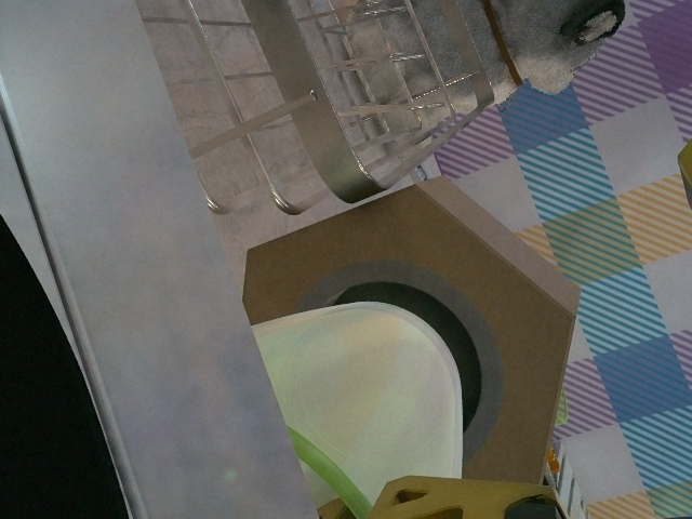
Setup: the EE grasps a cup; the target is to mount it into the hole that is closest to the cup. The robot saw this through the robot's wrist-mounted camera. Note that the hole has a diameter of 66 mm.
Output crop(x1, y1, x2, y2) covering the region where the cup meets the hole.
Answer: crop(200, 179, 540, 519)
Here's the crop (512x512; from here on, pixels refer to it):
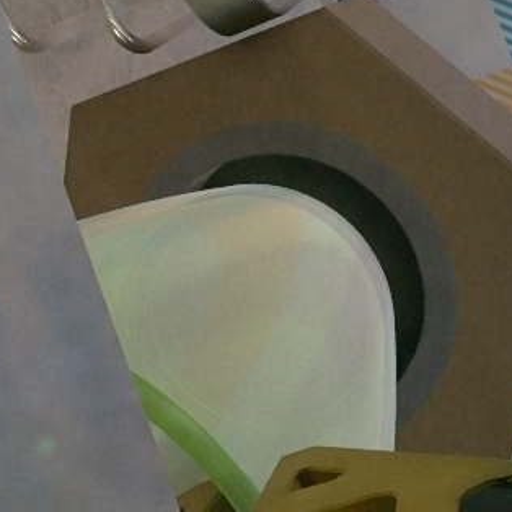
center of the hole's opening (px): [281, 293]
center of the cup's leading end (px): [261, 314]
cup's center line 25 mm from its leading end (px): [231, 350]
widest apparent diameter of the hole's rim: 288 px
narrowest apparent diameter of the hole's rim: 259 px
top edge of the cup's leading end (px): [263, 183]
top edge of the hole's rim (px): [283, 153]
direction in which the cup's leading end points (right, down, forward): [0.27, -0.12, 0.96]
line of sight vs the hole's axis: 24 deg
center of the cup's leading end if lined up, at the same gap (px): [260, 316]
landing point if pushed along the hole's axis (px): [281, 291]

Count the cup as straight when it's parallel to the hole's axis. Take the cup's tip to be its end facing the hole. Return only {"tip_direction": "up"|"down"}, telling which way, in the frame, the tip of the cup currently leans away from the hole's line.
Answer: {"tip_direction": "down"}

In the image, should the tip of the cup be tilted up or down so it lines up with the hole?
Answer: up

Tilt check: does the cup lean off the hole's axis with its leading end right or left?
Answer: left
